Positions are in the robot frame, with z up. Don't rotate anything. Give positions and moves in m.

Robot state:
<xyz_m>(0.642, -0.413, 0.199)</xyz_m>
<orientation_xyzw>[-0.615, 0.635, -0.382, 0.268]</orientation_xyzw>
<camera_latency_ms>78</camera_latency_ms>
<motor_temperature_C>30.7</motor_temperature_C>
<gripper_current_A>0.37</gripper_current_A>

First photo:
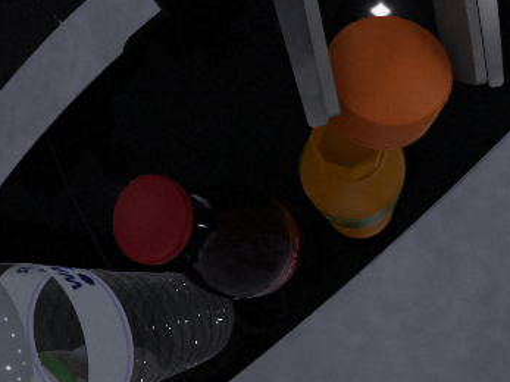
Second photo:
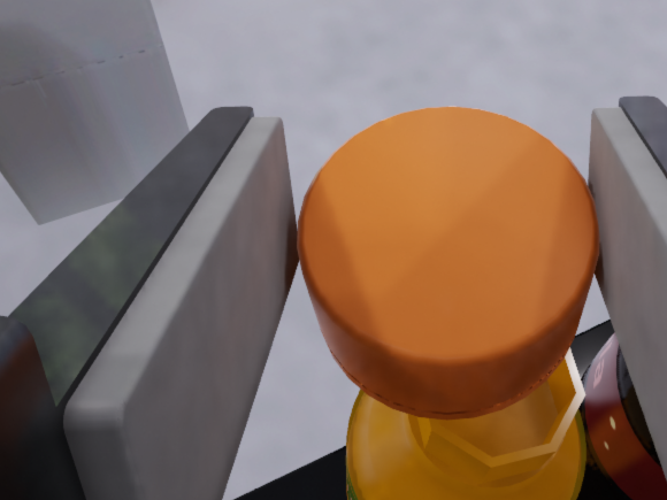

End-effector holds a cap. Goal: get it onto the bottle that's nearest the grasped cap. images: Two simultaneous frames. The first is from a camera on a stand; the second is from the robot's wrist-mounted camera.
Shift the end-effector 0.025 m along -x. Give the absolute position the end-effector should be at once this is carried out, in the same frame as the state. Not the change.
(0.617, -0.413, 0.199)
